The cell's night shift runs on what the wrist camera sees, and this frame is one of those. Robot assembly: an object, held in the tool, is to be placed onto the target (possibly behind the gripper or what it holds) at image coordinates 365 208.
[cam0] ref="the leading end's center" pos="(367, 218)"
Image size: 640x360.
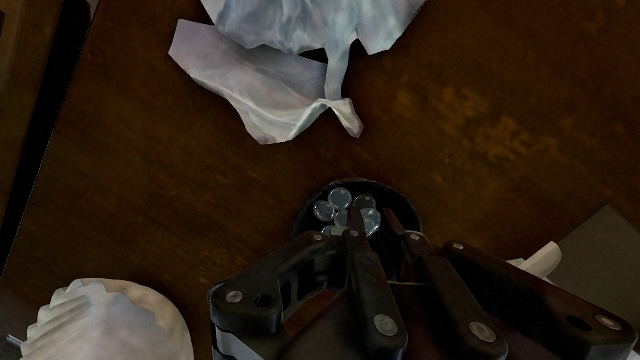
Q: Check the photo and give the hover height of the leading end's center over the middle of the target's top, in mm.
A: 22.7 mm
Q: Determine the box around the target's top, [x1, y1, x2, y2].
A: [357, 201, 372, 214]
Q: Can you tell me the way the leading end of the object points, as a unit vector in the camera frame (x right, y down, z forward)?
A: [0.04, -0.37, 0.93]
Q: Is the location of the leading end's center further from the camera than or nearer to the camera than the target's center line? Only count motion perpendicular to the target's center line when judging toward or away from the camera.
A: nearer
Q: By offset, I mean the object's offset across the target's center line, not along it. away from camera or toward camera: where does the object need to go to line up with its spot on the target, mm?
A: away from camera, 2.3 mm
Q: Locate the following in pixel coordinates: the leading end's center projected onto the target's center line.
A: (369, 220)
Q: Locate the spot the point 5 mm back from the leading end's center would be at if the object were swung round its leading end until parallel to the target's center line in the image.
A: (368, 221)
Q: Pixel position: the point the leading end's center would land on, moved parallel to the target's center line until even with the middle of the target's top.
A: (363, 205)
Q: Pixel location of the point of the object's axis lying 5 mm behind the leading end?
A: (368, 222)
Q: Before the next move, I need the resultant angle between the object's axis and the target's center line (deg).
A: 5°
